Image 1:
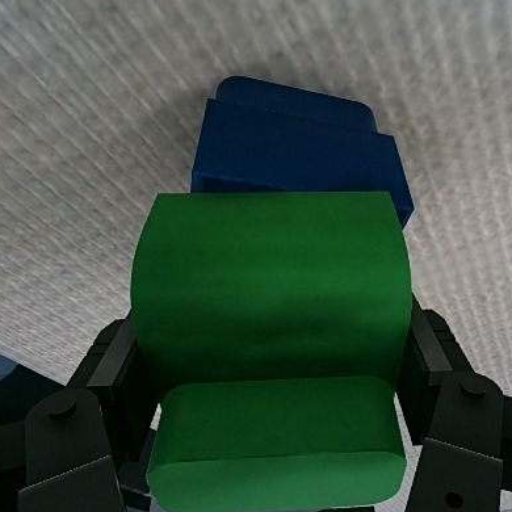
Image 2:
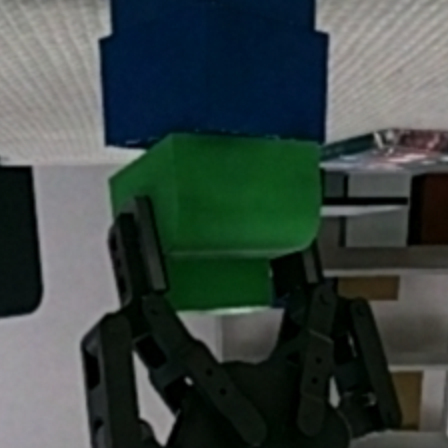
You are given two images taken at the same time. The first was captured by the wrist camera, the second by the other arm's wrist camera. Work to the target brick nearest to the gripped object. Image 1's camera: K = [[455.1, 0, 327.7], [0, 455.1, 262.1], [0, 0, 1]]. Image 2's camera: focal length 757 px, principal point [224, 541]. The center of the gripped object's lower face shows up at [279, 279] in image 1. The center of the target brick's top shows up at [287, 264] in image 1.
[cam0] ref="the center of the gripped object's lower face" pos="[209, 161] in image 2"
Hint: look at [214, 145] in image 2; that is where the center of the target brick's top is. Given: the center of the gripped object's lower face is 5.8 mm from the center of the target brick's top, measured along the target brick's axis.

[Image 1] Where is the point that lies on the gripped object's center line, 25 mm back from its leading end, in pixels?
[278, 339]
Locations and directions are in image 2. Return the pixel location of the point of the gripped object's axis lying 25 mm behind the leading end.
[215, 227]
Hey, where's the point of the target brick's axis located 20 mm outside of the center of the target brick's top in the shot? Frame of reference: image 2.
[215, 199]
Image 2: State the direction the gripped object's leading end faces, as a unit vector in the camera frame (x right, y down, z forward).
[-0.09, -0.97, -0.23]
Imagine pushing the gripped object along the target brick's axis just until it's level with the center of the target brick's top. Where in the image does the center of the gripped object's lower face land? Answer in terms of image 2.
[208, 144]
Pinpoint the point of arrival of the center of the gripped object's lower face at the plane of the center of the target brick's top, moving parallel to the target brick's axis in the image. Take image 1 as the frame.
[279, 265]
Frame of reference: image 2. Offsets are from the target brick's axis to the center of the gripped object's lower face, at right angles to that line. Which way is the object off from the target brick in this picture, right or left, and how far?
Left, 2 mm
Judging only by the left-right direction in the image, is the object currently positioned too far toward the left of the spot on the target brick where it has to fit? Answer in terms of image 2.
Yes
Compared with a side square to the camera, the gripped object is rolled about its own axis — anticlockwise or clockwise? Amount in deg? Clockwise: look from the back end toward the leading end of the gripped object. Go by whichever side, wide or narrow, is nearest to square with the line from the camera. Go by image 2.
30° clockwise
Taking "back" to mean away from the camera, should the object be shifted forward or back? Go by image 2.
back
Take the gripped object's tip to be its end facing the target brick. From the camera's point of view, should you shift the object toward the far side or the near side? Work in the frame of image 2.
The far side
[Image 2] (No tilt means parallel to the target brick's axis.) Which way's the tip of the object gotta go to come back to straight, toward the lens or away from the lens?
Toward
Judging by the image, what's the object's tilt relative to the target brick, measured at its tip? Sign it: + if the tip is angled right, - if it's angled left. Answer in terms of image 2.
-5°
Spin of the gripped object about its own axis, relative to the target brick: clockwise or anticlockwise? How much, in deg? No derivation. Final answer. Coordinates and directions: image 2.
13° anticlockwise
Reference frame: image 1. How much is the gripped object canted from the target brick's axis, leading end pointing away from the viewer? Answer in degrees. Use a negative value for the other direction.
+9
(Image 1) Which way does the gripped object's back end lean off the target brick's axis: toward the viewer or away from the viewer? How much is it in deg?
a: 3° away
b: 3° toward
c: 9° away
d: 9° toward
d
